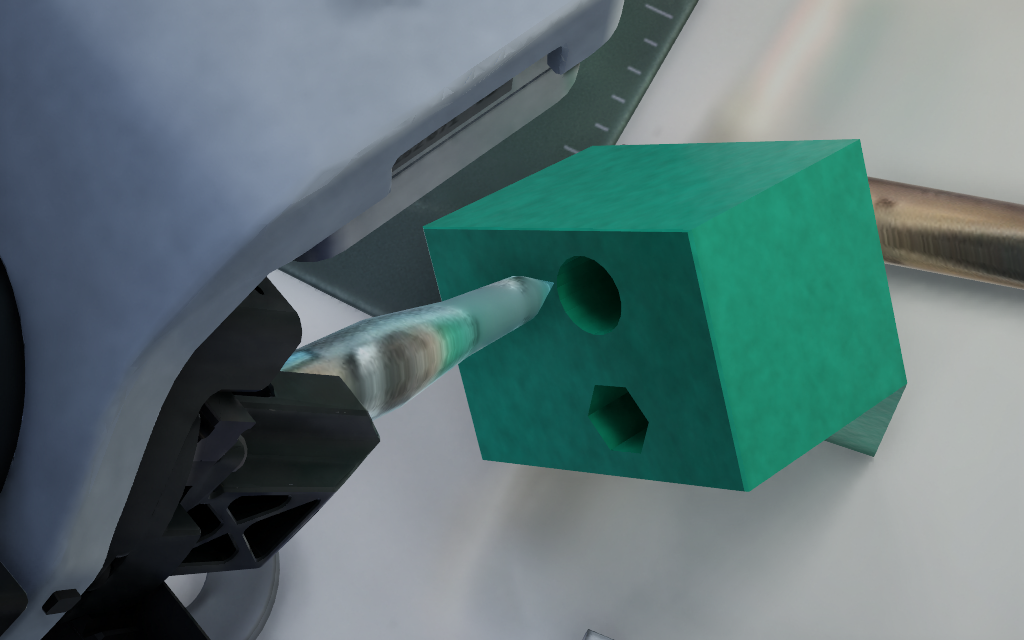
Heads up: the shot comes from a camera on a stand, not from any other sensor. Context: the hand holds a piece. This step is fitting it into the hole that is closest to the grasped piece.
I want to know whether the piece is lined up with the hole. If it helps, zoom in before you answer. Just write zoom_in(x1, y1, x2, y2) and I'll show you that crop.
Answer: zoom_in(300, 120, 630, 450)
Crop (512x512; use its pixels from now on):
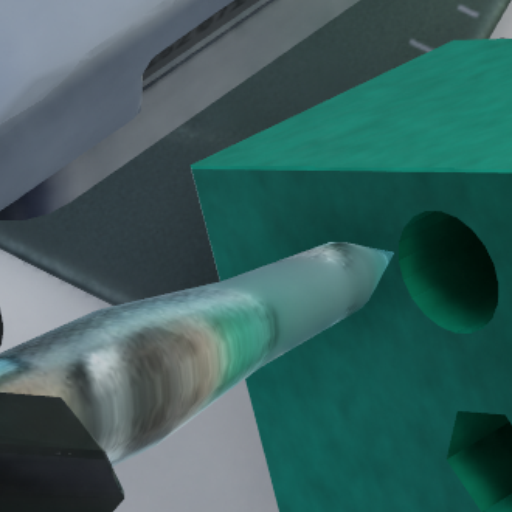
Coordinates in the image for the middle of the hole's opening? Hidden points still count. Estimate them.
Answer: (447, 272)
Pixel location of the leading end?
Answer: (394, 252)
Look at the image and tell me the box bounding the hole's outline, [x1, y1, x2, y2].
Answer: [398, 210, 498, 333]
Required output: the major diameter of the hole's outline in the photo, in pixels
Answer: 131
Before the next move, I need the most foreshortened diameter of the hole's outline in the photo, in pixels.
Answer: 88
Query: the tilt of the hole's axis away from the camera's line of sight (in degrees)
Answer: 48
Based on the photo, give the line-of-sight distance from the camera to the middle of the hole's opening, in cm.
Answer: 37.8 cm
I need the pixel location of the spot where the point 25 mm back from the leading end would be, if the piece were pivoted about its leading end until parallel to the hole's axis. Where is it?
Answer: (238, 335)
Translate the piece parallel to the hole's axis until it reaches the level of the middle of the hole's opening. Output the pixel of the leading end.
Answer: (441, 227)
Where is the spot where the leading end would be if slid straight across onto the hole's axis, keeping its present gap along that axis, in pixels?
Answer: (401, 297)
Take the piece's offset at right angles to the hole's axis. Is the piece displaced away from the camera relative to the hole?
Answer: No
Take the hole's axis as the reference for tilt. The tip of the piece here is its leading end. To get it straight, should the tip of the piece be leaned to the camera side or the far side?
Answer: Lean it 5° to the camera side.
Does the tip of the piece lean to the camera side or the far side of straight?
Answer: It leans to the far side, by 5°.
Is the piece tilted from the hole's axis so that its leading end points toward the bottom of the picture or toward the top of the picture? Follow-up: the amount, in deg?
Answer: 2° down
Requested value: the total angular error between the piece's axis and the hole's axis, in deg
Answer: 6
